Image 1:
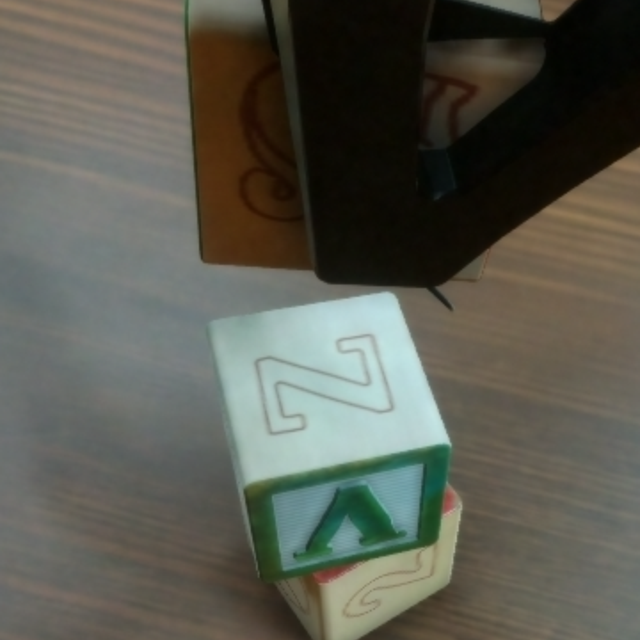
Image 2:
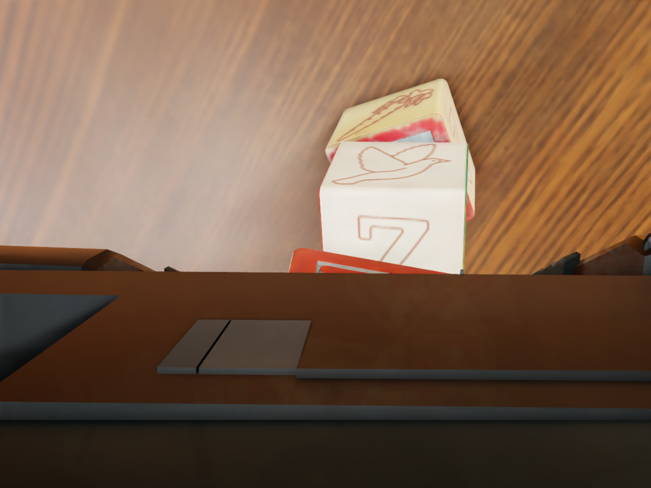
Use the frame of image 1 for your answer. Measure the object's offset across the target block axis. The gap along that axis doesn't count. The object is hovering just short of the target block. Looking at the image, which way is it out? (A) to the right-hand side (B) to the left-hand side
A

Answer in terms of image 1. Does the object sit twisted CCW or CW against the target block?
It sits twisted 12° CW.

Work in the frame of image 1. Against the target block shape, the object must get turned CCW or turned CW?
CCW

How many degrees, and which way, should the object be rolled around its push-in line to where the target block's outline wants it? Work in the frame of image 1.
12° counterclockwise.

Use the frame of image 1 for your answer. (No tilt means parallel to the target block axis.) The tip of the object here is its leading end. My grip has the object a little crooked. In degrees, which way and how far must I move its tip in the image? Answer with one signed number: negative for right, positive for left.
-5°

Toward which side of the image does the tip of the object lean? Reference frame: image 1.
Left

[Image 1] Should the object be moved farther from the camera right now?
No

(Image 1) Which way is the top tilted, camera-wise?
Toward the camera.
